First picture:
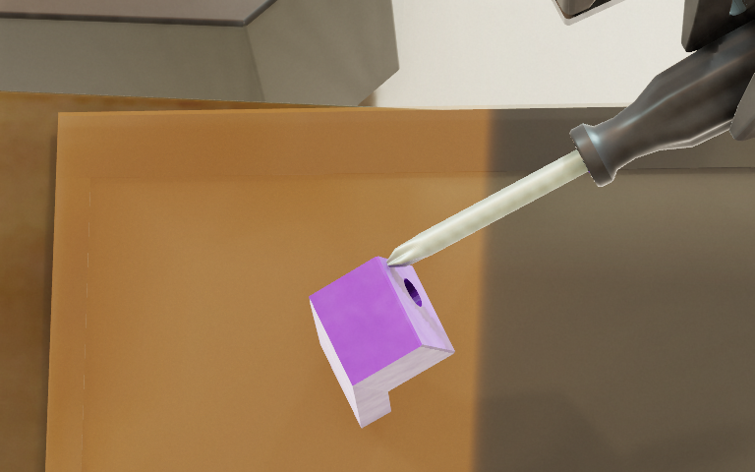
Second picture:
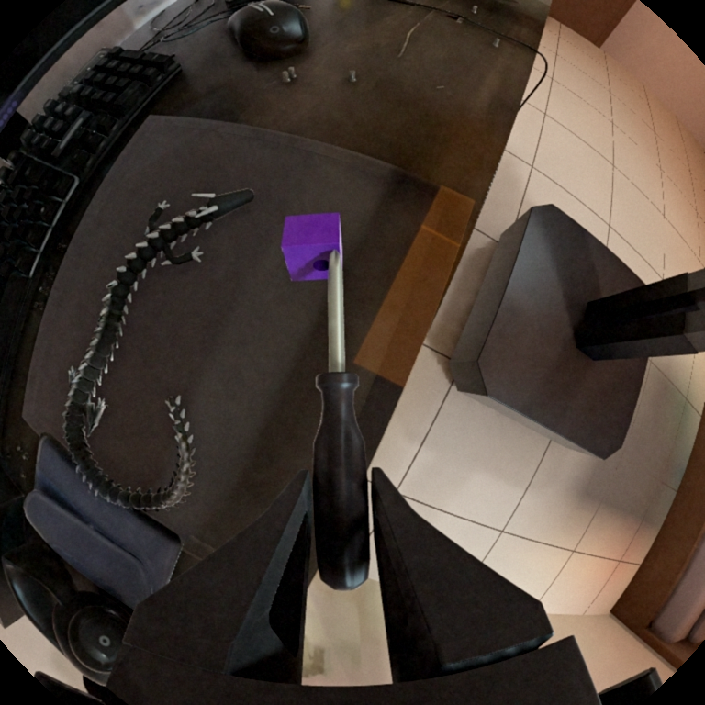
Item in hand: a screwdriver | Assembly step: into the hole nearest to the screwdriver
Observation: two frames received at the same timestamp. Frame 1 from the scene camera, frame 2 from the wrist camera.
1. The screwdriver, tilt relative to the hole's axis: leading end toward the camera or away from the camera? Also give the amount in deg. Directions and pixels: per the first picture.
Toward, 9 degrees

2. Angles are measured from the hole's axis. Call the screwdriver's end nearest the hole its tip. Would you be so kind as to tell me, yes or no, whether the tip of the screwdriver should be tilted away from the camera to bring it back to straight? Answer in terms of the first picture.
Yes

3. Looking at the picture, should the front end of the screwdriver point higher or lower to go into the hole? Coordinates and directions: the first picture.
lower

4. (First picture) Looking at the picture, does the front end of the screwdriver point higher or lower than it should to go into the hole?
higher

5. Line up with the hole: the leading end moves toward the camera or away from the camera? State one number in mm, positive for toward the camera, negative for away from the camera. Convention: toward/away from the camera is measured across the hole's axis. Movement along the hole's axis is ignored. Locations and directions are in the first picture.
-7.6

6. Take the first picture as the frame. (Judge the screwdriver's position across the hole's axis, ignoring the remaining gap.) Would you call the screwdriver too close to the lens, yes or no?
Yes

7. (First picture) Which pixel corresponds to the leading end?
x=387, y=264

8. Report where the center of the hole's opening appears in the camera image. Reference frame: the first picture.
x=413, y=292

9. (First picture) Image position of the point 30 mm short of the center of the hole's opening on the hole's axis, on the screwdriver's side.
x=518, y=230

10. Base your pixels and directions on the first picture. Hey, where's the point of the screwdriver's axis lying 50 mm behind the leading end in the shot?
x=575, y=164

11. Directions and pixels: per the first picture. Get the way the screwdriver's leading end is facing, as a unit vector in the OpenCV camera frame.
[-0.88, 0.47, 0.11]

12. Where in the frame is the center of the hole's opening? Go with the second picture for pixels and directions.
x=321, y=265

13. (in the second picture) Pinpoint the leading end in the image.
x=335, y=250

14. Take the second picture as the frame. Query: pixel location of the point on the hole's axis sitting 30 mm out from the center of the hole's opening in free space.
x=320, y=324

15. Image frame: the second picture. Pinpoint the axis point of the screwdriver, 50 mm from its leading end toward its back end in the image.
x=337, y=369

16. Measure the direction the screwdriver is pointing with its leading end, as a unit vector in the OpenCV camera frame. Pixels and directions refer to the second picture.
[-0.03, -0.97, 0.26]

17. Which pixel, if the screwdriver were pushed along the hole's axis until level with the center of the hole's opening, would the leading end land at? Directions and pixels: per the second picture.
x=335, y=249

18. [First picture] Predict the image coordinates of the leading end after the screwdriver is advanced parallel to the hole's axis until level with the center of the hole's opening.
x=387, y=265

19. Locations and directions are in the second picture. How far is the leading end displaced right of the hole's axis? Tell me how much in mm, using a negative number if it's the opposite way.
+5.5

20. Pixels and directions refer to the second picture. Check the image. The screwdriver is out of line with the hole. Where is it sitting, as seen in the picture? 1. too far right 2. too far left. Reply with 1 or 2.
1
